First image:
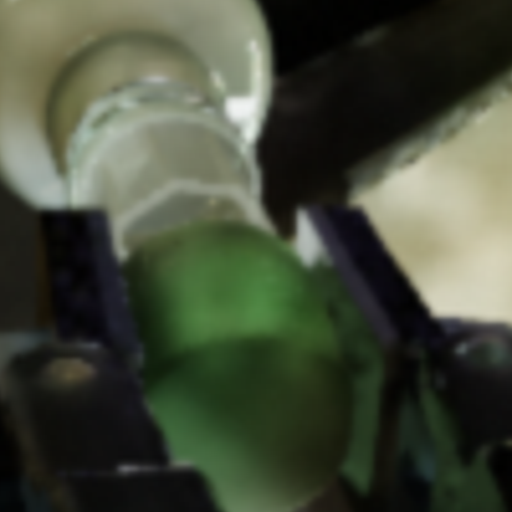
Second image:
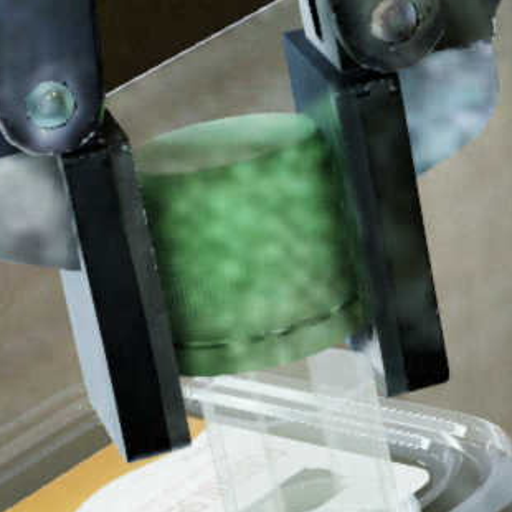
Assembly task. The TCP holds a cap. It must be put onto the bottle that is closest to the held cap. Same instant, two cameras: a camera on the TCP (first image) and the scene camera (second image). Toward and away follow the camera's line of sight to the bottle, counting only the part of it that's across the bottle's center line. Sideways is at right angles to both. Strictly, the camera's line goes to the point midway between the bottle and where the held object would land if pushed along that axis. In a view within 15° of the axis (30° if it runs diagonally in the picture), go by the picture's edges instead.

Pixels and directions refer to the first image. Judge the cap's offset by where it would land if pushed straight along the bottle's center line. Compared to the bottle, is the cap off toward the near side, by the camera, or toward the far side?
Toward the far side, 5 mm.

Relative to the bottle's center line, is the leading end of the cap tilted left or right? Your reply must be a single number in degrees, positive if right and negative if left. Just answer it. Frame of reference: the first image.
+3

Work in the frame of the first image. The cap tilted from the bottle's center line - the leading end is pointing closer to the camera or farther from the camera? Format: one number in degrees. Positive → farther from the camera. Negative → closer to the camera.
-5

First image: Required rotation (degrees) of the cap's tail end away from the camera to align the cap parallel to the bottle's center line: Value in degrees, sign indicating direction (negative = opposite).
-5
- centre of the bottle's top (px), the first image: [190, 261]
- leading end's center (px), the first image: [206, 315]
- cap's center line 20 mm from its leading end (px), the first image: [235, 423]
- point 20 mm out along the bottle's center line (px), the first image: [223, 344]
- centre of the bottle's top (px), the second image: [286, 386]
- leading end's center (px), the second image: [257, 337]
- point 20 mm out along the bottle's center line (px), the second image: [250, 222]
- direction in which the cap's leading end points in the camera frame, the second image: [0.18, 0.94, 0.28]
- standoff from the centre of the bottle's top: 5 mm
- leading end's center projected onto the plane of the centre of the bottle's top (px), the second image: [265, 374]
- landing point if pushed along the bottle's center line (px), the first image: [199, 297]

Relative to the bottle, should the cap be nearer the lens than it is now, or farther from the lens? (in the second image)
Nearer

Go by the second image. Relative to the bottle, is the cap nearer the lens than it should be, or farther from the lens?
Farther
